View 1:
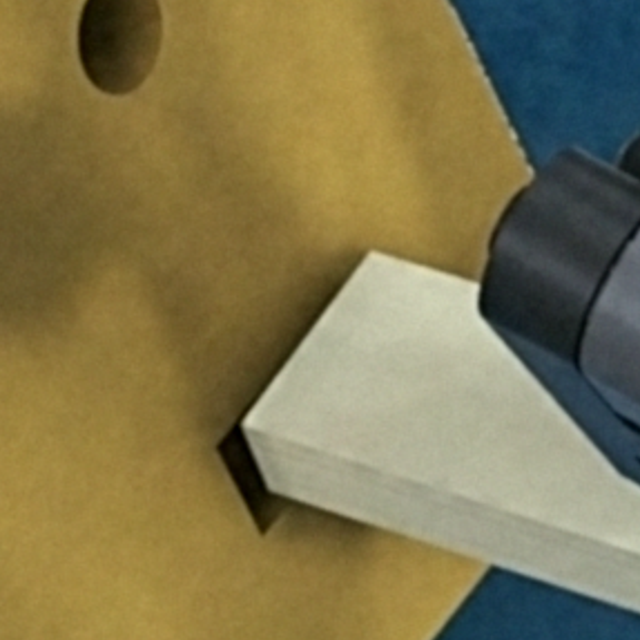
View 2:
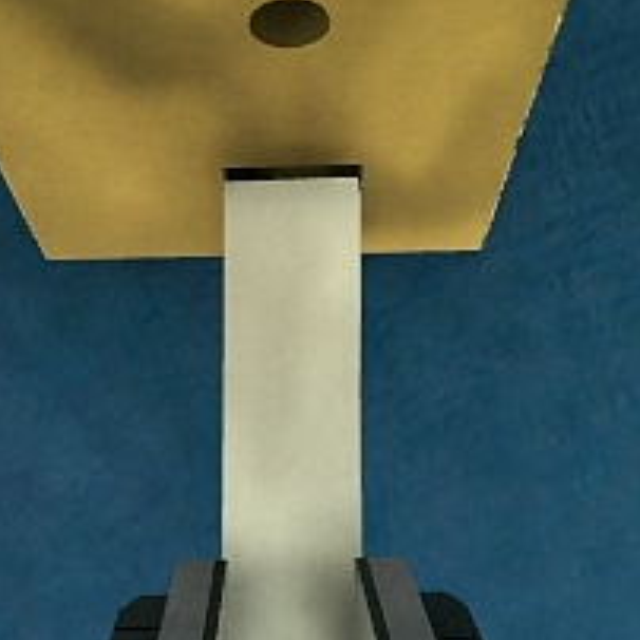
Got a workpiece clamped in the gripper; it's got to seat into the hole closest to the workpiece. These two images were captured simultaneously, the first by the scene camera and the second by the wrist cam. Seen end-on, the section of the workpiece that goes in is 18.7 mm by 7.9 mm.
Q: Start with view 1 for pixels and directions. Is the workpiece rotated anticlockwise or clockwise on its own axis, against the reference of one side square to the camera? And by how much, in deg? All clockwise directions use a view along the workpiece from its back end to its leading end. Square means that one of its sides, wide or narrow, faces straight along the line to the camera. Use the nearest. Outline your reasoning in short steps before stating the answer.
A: Across its leading end, its midline runs from [255, 457] to [384, 284]
Square to the camera, that would run from [283, 486] to [356, 254]
So it's rolled about 33° clockwise
=> 33 deg clockwise
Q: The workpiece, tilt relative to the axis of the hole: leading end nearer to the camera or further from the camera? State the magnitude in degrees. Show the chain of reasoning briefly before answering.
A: If it were straight, the workpiece would be seen about 49° from end-on
It's seen about 57° from end-on
Its back end leans 57 - 49 = 8° further from the camera, so its leading end points nearer to the camera
=> 8 deg nearer
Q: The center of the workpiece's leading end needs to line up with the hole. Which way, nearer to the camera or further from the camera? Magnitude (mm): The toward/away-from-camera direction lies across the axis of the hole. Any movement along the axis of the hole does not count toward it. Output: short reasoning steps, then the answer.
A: View 1: leading end at [320, 370], hole at [310, 404]
View 2: leading end at [293, 187], hole at [293, 182]
Let g be the gap along the axis, d the offset away from view 1's camera, and s the offset downward in view 1
s ≈ -2.8 mm
In view 1 it looks 0.4 mm out along the axis: 0.75 g + 0.66 d = 0.4
In view 2 it looks 0.0 mm across the axis (right is positive): 0.69 d - 0.73 s = 0.0
Solving: g = 3.1 mm, d = -3.0 mm
=> 3.0 mm further
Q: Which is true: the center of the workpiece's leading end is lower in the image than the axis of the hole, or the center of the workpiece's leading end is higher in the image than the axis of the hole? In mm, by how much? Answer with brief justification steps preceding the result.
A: Leading end at [320, 370], hole at [310, 404]
Gap along the axis ≈ 3.0 mm
Pushed straight in, it lands at [291, 366]
Its miss has a component of 35.6 px toward the top of the picture
Scale that way ≈ 12.93 px/mm
Offset = 35.6 / 12.93 = 2.8 mm
=> 2.8 mm higher
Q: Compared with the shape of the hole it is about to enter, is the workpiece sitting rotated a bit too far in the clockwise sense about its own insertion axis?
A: No
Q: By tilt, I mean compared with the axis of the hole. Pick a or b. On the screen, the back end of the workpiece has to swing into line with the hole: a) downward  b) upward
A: b
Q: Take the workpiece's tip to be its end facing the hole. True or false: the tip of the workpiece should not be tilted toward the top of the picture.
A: True
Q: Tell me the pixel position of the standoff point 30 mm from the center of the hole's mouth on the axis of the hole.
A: [606, 446]
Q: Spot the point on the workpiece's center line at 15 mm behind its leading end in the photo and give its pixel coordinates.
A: [477, 420]
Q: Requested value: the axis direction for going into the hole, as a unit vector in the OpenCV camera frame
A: [-0.76, -0.07, 0.65]
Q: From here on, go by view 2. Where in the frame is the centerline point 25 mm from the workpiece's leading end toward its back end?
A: [293, 361]
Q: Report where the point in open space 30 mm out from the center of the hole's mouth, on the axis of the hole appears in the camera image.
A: [295, 375]
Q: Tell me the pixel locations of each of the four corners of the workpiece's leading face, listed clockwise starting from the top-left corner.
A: [224, 182], [358, 176], [360, 193], [232, 197]
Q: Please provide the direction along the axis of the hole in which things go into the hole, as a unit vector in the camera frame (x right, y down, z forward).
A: [0.00, -0.96, 0.27]
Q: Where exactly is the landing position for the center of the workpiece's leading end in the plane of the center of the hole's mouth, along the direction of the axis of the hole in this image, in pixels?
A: [293, 168]
